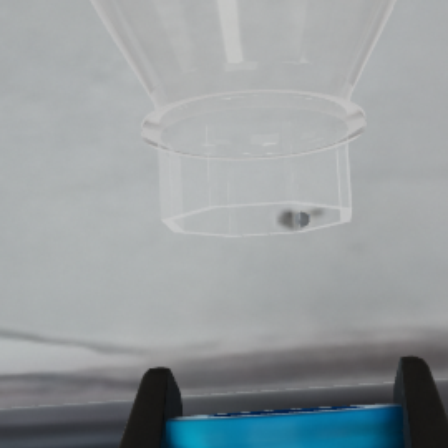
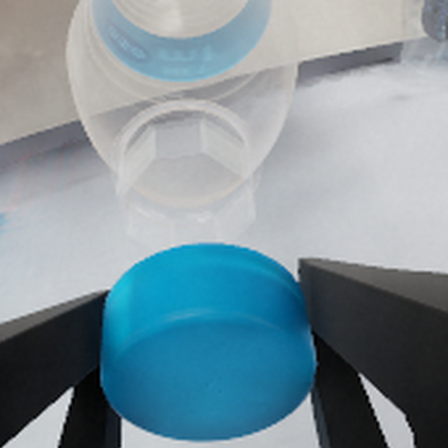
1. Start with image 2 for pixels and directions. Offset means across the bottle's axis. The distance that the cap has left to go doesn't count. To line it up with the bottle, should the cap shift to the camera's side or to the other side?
the camera's side
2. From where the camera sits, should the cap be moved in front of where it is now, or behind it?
in front
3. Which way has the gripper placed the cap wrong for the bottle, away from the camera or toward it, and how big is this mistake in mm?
Away from the camera, 2.8 mm.
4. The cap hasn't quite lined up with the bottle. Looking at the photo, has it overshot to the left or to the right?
It has overshot to the right.
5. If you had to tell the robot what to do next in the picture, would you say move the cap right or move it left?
I'd say move it left.
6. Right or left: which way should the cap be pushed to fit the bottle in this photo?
It should be pushed to the left.
